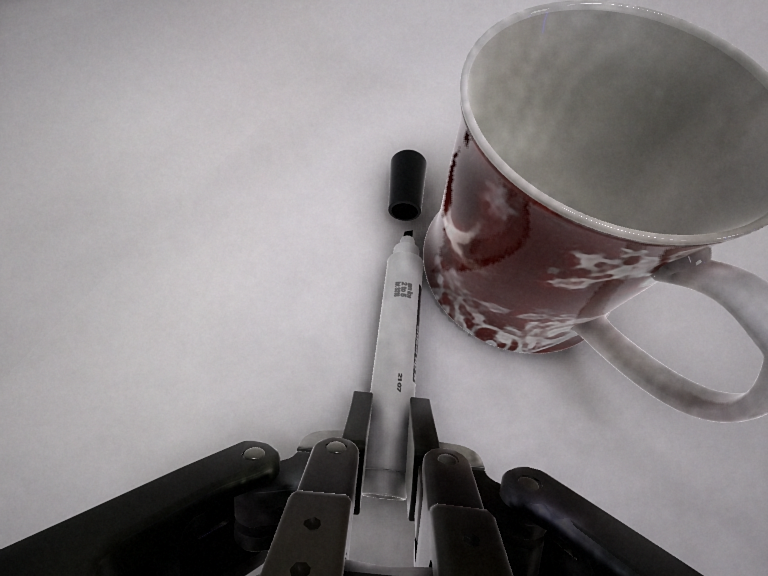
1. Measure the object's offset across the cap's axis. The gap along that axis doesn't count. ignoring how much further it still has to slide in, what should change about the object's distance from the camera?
make it closer

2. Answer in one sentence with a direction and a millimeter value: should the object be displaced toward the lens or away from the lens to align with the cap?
It should be displaced 2 mm toward the lens.

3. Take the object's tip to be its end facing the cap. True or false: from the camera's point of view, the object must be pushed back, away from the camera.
False

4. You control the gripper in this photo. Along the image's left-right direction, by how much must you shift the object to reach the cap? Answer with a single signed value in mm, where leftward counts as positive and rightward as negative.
+3 mm

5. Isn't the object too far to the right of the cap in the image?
Yes

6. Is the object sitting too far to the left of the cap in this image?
No

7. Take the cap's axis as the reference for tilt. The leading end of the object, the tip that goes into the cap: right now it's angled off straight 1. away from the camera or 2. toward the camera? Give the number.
1

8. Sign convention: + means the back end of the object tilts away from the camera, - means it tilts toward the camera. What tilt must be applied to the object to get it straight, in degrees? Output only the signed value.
+8

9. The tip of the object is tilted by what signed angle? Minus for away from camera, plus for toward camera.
-8°
